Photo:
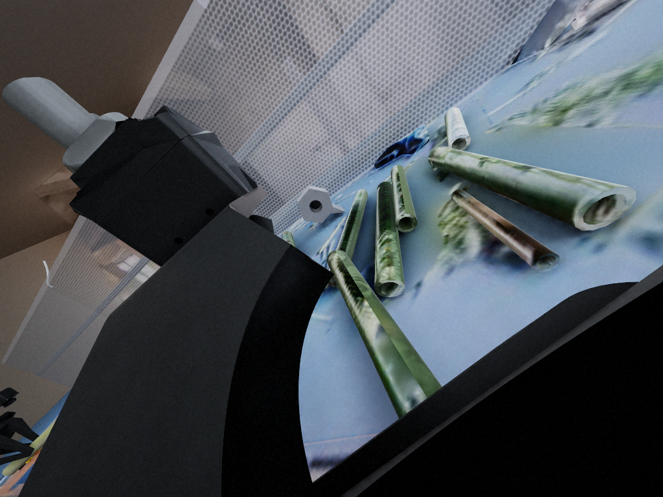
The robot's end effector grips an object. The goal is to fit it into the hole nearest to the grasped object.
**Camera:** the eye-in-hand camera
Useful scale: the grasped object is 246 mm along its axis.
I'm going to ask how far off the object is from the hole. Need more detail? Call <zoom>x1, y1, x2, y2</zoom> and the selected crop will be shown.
<zoom>270, 180, 440, 350</zoom>
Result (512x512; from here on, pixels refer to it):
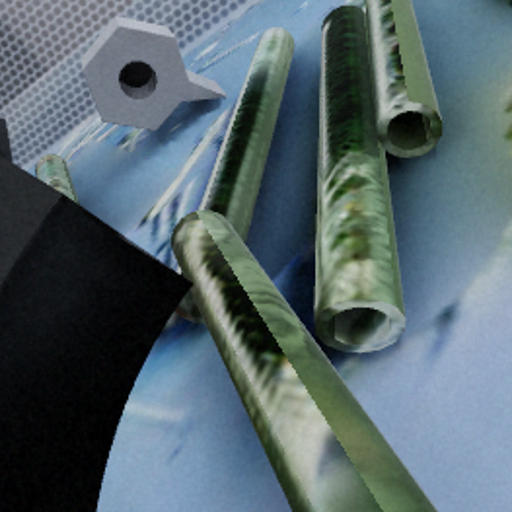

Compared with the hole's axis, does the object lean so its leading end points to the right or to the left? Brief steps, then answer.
Leading end at (202, 239)
50 mm back along its center line: (242, 307)
If it were straight, that would be at (229, 313)
The difference has a component of 13.5 px to the right
At about 3.19 px/mm, that's 13.5 / 3.19 = 4.2 mm
Its back end leans asin(4.2 / 50) = 5° that way, so its leading end points to the left
Answer: Left

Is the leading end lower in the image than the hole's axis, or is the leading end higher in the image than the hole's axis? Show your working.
Leading end at (202, 239), hole at (138, 80)
Gap along the axis ≈ 229.6 mm
Pushed straight in, it lands at (150, 96)
Its miss has a component of 16.0 px toward the bottom of the picture
Scale that way ≈ 1.38 px/mm
Offset = 16.0 / 1.38 = 11.6 mm
Answer: Lower

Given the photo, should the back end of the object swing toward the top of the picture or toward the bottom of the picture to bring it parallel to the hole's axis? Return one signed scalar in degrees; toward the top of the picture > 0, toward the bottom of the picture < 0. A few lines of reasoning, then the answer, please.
Leading end at (202, 239)
50 mm back along its center line: (242, 307)
If it were straight, that would be at (229, 313)
The difference has a component of 4.3 px toward the top of the picture
At about 2.74 px/mm, that's 4.3 / 2.74 = 1.6 mm
Its back end leans asin(1.6 / 50) = 2° that way, so its leading end points toward the bottom of the picture
Answer: -2
